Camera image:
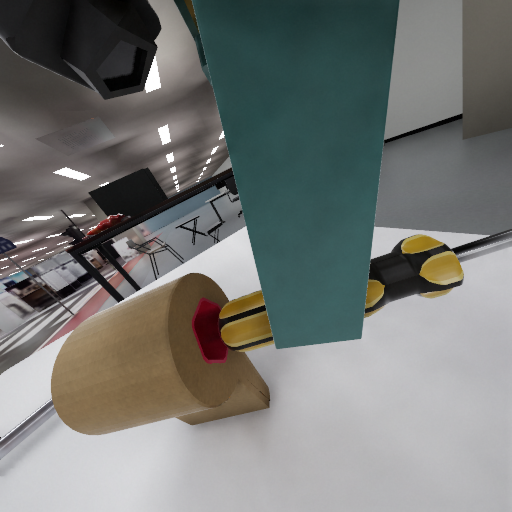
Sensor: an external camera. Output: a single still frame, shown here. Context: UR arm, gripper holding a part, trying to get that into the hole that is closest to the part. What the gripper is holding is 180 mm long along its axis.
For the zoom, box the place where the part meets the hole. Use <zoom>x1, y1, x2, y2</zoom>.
<zoom>150, 190, 440, 480</zoom>
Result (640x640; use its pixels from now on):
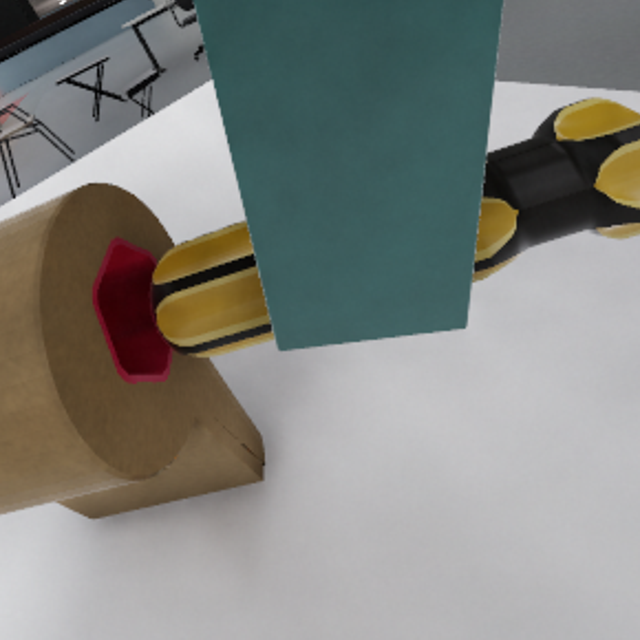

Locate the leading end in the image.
(160, 310)

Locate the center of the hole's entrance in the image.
(140, 307)

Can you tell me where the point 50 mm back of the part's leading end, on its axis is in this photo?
(433, 222)

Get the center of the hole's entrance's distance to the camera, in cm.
8.2 cm

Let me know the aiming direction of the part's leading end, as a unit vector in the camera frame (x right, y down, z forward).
[-0.91, 0.36, 0.20]

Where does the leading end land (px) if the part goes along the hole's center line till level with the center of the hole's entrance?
(146, 315)

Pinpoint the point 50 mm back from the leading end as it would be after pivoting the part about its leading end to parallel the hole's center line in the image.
(432, 217)

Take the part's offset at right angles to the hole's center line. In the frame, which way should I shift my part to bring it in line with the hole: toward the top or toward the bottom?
top

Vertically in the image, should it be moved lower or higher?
Higher

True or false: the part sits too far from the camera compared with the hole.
True

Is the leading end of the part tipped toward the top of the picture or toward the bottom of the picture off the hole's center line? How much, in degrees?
Up, 1°

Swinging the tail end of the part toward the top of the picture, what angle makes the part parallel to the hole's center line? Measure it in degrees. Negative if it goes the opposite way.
+1
